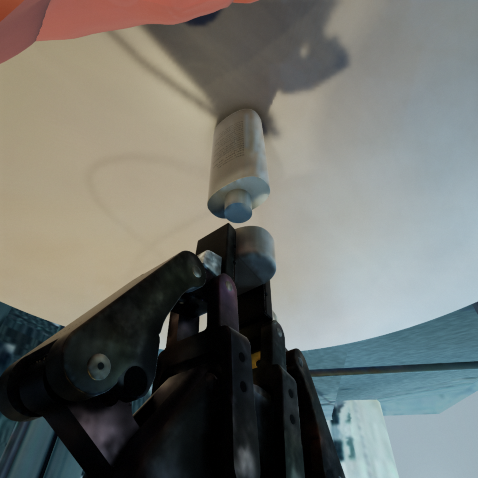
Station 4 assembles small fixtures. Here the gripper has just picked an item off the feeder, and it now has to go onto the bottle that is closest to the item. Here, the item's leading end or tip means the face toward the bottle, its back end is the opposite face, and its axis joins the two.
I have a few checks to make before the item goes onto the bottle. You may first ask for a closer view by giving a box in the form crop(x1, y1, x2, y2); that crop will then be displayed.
crop(150, 180, 280, 310)
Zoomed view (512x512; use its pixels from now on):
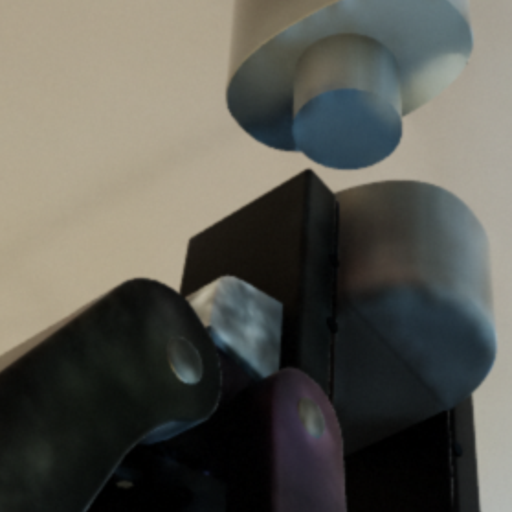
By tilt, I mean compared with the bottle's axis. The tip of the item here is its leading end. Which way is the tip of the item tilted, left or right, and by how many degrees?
Right, 3 degrees
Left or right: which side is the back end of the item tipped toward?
Left
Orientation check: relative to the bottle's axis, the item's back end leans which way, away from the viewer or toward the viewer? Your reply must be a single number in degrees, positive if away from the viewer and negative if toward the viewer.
-8
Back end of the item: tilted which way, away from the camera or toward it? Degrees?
Toward the camera, 8°
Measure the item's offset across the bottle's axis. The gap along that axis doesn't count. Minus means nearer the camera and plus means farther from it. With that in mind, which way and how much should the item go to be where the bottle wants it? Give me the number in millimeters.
+2.3 mm
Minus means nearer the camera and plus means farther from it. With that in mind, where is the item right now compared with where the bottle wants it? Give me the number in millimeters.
-2.3 mm
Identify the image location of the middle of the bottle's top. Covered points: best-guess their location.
(347, 130)
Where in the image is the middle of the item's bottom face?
(337, 280)
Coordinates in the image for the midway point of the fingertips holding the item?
(333, 291)
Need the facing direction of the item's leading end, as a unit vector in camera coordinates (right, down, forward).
[0.04, -0.64, 0.77]
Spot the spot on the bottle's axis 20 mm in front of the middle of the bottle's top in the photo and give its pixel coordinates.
(349, 221)
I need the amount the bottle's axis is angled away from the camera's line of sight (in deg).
43°
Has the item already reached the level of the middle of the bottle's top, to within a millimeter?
no
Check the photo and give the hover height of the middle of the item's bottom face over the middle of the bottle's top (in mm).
33.5 mm
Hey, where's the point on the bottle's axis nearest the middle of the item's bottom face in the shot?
(350, 290)
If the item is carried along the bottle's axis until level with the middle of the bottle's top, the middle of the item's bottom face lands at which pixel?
(336, 120)
